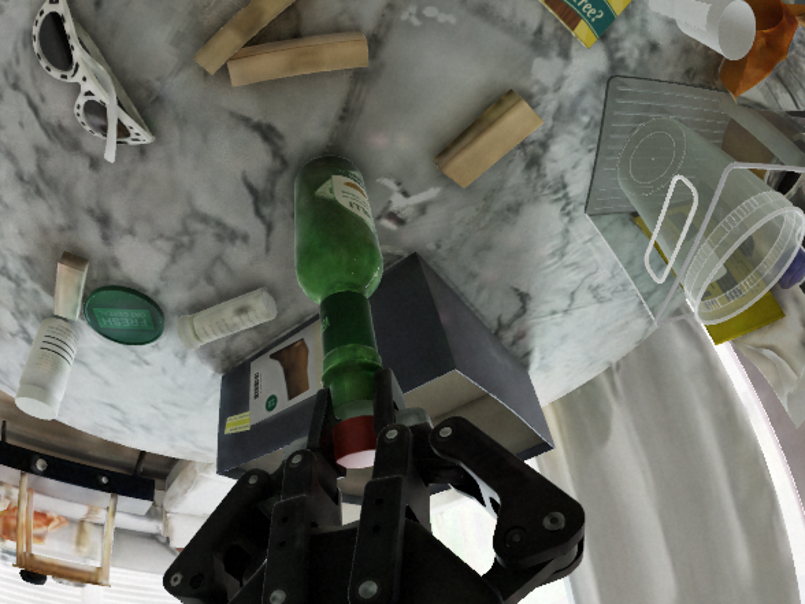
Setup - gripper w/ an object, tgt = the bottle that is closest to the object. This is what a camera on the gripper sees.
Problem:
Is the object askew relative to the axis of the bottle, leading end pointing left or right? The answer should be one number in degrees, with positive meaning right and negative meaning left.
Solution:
-1

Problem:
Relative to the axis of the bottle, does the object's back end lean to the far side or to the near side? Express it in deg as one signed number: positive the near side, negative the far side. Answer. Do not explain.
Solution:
-2

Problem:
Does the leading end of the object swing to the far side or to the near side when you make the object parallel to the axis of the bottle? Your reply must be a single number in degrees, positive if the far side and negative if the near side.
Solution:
2

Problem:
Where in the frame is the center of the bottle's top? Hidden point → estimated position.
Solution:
(357, 410)

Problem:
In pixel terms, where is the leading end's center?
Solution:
(360, 426)

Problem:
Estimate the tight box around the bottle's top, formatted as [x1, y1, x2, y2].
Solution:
[333, 399, 382, 421]

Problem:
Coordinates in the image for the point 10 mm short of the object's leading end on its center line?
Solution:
(364, 449)

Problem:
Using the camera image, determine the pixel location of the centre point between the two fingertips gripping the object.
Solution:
(361, 393)

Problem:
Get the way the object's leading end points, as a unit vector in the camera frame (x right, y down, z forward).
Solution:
[-0.14, -0.79, 0.60]

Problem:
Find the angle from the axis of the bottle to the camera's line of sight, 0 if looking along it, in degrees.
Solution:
64°

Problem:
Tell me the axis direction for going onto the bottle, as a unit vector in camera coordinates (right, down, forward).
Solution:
[-0.11, -0.77, 0.62]

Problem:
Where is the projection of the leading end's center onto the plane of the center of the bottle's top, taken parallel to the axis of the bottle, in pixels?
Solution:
(358, 411)
